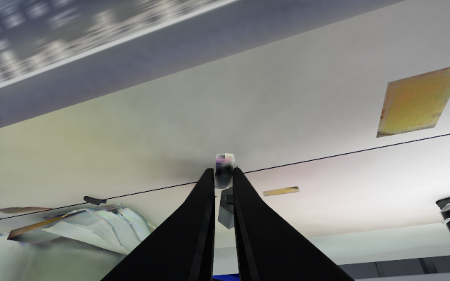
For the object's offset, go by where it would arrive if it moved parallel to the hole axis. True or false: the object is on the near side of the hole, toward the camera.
False

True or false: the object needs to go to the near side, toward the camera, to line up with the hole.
True

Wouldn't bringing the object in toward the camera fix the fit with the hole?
Yes

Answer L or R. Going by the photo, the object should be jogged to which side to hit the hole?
R

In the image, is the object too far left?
Yes

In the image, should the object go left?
No
